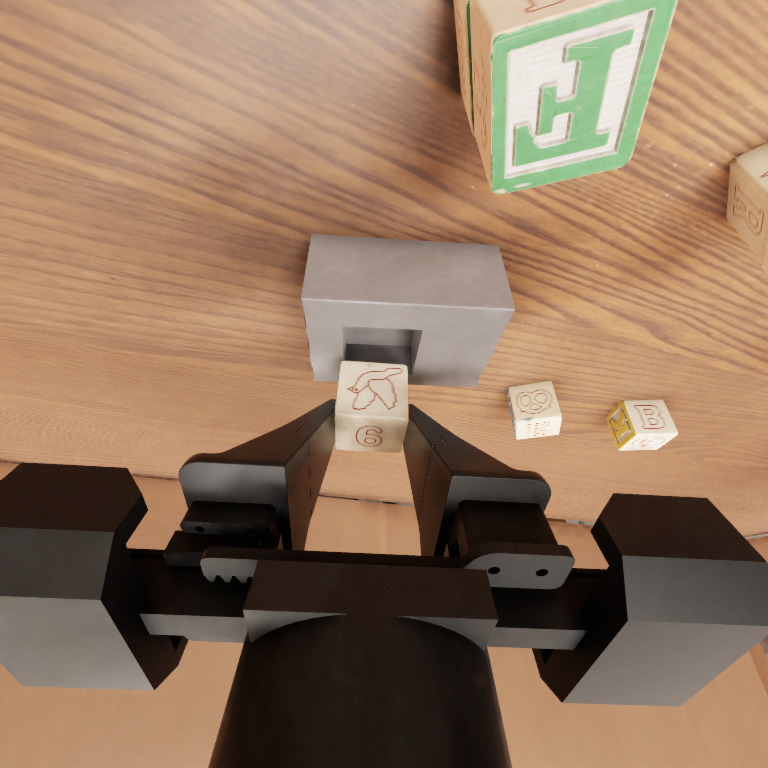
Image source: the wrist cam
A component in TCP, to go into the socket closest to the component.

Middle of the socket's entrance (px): (380, 352)
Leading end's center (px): (372, 381)
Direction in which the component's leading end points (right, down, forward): [0.02, -0.79, 0.61]
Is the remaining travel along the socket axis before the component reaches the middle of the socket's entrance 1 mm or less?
No
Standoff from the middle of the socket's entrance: 7.4 mm
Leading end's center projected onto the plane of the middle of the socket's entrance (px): (372, 368)
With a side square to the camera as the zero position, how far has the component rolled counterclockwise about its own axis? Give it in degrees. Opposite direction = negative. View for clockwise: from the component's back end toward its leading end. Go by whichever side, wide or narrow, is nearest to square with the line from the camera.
-1
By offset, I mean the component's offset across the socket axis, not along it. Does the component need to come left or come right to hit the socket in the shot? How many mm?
Right, 3.5 mm
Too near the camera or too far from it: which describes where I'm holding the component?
Too far from it.
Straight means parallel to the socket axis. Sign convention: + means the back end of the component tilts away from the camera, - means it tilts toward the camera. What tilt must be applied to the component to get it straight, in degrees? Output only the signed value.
+5
